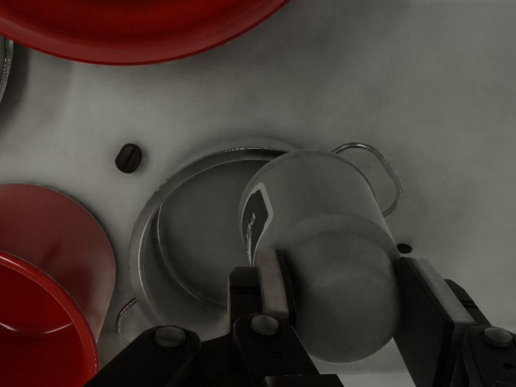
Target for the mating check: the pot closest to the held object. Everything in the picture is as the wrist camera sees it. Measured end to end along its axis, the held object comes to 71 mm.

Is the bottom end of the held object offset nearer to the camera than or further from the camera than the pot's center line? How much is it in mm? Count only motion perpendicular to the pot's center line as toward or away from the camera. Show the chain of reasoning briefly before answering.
Leading end at (306, 215), pot at (251, 267)
Gap along the axis ≈ 27.5 mm
Pushed straight in, it lands at (297, 188)
Its miss has a component of 67.2 px nearer to the camera
Scale that way ≈ 2.35 px/mm
Offset = 67.2 / 2.35 = 28.6 mm
Answer: Nearer, 28.6 mm

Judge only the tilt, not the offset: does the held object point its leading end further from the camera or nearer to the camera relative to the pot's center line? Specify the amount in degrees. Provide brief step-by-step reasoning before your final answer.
If it were straight, the held object would be seen about 23° from end-on
It's seen about 22° from end-on
Its rear end leans 23 - 22 = 1° nearer to the camera, so its leading end points further from the camera
Answer: Further, 1°
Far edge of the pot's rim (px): (273, 360)
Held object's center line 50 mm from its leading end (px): (331, 281)
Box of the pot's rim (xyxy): [139, 158, 363, 362]
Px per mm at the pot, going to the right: 2.5
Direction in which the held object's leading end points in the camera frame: [-0.01, -0.37, 0.93]
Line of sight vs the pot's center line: 27°
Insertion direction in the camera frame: [-0.01, -0.39, 0.92]
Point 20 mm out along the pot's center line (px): (254, 291)
